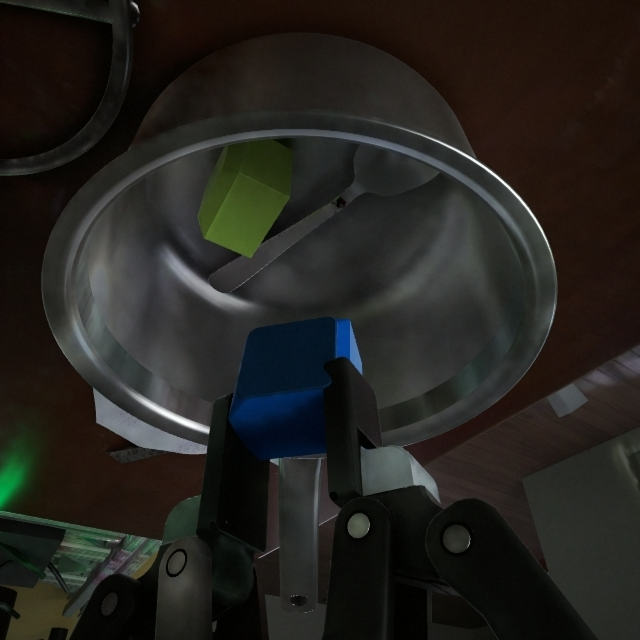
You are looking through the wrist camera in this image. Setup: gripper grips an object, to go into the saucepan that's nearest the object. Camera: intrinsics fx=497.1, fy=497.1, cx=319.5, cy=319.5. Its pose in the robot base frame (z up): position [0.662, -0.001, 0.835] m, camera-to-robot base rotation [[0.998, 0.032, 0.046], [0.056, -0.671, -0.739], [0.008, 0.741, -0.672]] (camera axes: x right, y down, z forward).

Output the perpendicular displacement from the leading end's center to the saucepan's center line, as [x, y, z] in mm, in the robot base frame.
[-0.4, -5.6, 0.0]

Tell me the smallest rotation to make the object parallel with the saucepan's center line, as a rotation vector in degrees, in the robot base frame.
[6, 3, 0]

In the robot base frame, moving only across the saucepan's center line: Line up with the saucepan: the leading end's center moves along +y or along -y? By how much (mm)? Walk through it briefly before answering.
Move right ≈ -0.5 mm, along [1.00, 0.02, 0.00]
Move farther from the camera ≈ 5.6 mm, along [0.02, -1.00, 0.00]
y: -0.5 × 0.02 + 5.6 × -1.0 = -5.6 mm
Answer: -y, 5.6 mm

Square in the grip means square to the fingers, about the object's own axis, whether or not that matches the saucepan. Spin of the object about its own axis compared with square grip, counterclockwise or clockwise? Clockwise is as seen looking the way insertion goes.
Clockwise

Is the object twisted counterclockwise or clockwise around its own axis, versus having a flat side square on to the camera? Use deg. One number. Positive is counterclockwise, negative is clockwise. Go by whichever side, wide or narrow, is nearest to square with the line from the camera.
19

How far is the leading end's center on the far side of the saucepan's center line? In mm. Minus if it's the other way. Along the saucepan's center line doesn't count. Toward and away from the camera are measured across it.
-5.6

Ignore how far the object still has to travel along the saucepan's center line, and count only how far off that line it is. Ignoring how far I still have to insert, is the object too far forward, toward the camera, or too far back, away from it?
It's too far forward.

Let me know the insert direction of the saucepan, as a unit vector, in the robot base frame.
[0.00, 0.00, -1.00]

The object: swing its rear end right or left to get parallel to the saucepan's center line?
Right

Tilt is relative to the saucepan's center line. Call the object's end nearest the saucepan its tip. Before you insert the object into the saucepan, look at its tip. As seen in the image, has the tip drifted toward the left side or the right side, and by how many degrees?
The right side, 3 degrees

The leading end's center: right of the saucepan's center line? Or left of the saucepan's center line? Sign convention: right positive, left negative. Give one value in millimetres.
0.5

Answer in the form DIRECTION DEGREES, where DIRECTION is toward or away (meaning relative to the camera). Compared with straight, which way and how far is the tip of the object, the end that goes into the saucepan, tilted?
away 6

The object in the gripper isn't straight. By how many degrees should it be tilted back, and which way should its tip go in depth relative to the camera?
6°, tip toward the camera

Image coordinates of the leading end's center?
(304, 346)

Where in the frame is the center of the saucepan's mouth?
(303, 347)

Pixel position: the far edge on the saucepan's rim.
(301, 452)

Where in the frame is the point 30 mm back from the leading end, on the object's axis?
(297, 426)

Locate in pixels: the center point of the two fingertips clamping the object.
(296, 391)

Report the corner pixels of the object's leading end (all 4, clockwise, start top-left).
(244, 329), (348, 313), (362, 363), (266, 376)

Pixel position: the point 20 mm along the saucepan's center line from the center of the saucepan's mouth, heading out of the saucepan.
(302, 399)

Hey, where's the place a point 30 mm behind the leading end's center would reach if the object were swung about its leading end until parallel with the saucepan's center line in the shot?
(303, 433)
